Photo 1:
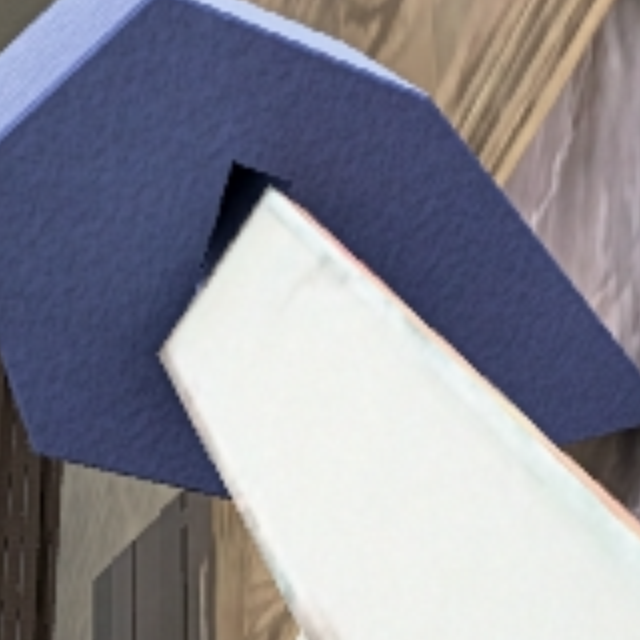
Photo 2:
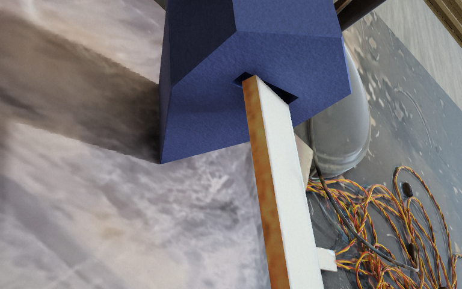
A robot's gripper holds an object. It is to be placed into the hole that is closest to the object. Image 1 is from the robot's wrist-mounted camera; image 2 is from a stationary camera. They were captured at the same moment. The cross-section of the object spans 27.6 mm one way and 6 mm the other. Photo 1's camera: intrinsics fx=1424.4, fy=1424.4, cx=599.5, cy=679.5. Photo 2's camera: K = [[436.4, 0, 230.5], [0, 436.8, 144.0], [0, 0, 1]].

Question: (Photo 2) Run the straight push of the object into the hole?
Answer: No. Turn the object 17° anticlockwise, as seen from its back end. Then push it straight in.
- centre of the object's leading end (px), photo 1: (231, 282)
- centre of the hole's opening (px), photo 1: (230, 278)
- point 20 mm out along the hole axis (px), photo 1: (257, 321)
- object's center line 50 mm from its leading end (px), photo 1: (319, 399)
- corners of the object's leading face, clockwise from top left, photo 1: (268, 184), (305, 211), (195, 376), (157, 353)
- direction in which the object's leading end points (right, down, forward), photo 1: [-0.40, -0.48, 0.78]
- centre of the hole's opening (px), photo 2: (265, 90)
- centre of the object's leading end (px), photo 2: (266, 93)
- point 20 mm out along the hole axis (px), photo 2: (273, 134)
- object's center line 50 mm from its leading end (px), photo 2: (287, 217)
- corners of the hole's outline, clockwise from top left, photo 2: (230, 83), (245, 71), (299, 97), (284, 107)
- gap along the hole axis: 1.6 mm
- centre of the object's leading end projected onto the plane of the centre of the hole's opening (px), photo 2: (265, 90)
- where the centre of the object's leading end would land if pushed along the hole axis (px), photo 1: (229, 279)
